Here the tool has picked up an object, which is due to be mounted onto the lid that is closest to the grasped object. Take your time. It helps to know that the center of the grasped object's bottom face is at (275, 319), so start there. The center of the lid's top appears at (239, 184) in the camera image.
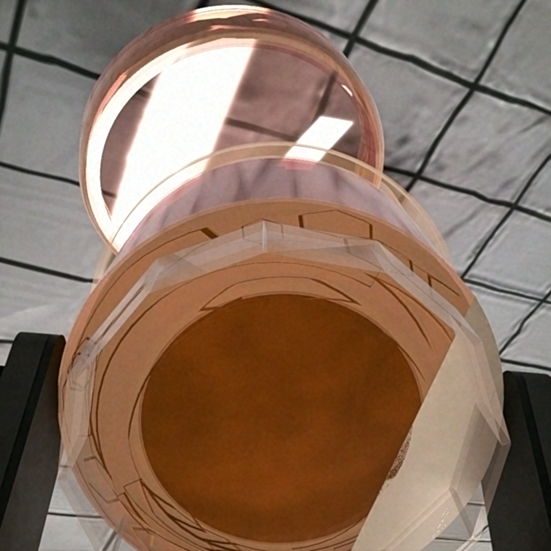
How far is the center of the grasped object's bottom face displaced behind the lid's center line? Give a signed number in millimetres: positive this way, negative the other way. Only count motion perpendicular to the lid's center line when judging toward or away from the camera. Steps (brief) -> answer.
Leading end at (275, 319), lid at (239, 184)
Gap along the axis ≈ 26.3 mm
Pushed straight on, it lands at (256, 252)
Its miss has a component of 69.9 px away from the viewer
Scale that way ≈ 3.2 px/mm
Offset = 69.9 / 3.2 = 21.8 mm
Answer: 21.8

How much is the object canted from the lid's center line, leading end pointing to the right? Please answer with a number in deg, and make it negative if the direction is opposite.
5

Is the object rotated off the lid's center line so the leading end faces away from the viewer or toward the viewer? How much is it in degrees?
away, 23 deg
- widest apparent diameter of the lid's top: 307 px
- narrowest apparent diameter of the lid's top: 263 px
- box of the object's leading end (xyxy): [98, 140, 451, 471]
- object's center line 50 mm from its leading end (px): (282, 431)
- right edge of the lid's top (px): (385, 142)
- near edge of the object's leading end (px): (232, 145)
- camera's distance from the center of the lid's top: 16.4 cm
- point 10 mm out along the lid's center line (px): (245, 207)
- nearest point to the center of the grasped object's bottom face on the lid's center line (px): (257, 248)
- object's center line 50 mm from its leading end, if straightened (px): (329, 508)
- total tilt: 24 deg
